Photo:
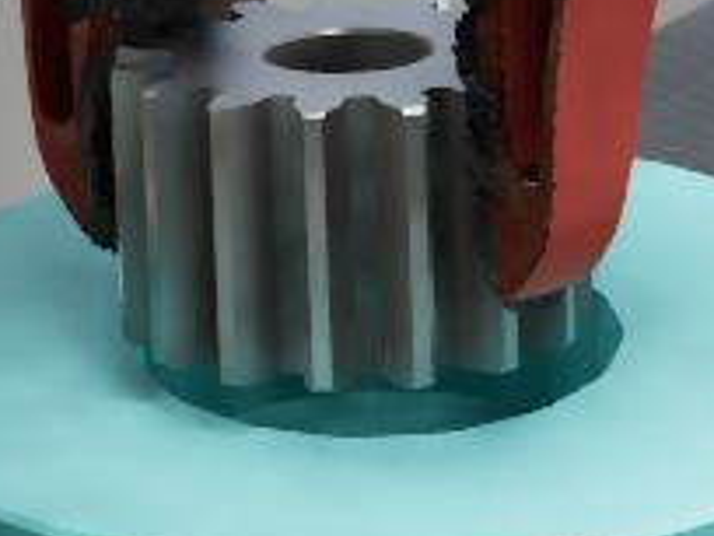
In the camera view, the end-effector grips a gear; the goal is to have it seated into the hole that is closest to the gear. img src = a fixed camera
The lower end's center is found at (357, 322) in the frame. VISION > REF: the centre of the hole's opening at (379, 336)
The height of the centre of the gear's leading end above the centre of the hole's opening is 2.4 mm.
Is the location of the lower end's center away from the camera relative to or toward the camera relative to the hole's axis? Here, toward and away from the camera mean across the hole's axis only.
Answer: Toward

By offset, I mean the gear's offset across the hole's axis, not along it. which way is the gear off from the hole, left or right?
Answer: left

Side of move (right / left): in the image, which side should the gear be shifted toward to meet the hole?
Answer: Right

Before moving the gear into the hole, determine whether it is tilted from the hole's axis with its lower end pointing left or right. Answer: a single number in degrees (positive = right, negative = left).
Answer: 0

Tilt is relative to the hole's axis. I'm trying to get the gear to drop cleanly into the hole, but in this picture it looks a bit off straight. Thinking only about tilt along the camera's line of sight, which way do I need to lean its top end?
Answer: Toward the camera

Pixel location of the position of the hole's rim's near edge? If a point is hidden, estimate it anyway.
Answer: (382, 438)

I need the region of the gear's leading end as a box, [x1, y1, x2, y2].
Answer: [125, 256, 593, 393]

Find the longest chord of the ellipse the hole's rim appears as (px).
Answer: 486

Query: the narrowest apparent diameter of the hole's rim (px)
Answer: 195

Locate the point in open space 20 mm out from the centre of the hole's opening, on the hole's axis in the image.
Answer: (374, 131)

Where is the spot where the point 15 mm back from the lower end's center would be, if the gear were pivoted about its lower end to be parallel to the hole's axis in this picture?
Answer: (353, 168)

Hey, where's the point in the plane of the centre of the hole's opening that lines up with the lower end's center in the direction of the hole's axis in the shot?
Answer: (358, 347)

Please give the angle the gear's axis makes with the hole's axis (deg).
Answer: 7
